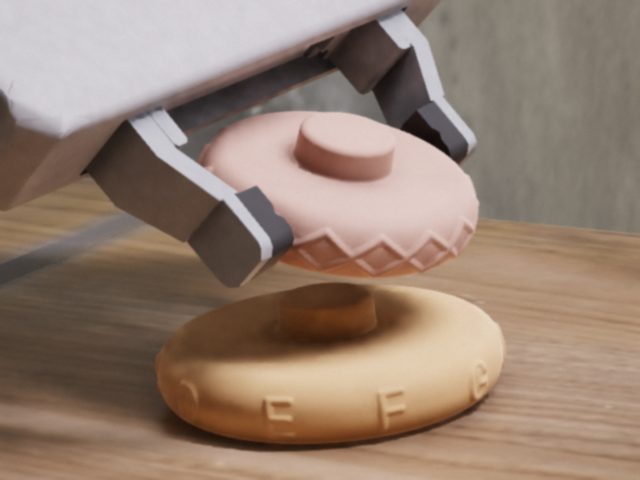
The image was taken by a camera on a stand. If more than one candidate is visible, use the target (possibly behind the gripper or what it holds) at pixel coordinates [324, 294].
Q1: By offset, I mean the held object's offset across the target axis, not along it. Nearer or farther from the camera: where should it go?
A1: nearer

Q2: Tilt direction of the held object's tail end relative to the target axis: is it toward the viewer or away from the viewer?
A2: toward

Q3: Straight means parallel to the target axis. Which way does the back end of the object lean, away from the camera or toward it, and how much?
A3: Toward the camera, 12 degrees.

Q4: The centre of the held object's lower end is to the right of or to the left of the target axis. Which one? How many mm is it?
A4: right, 3.5 mm

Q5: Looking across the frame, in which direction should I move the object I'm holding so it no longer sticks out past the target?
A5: To the left.

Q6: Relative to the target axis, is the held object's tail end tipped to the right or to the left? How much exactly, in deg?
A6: right, 14°

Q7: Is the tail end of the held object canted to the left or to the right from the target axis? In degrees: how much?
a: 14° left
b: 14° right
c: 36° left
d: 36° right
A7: b

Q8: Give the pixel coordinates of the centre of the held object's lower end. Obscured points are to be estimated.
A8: (332, 219)

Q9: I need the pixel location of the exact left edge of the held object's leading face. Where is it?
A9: (202, 201)

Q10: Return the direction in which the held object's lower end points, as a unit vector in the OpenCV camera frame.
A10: [-0.17, 0.88, 0.44]

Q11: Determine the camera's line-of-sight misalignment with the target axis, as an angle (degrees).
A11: 73°

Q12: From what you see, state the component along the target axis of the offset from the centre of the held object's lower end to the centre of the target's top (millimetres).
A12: 19.5 mm

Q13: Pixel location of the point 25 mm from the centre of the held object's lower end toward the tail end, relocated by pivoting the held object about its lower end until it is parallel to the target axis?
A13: (325, 128)

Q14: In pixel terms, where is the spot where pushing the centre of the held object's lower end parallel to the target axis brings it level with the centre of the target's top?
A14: (337, 288)
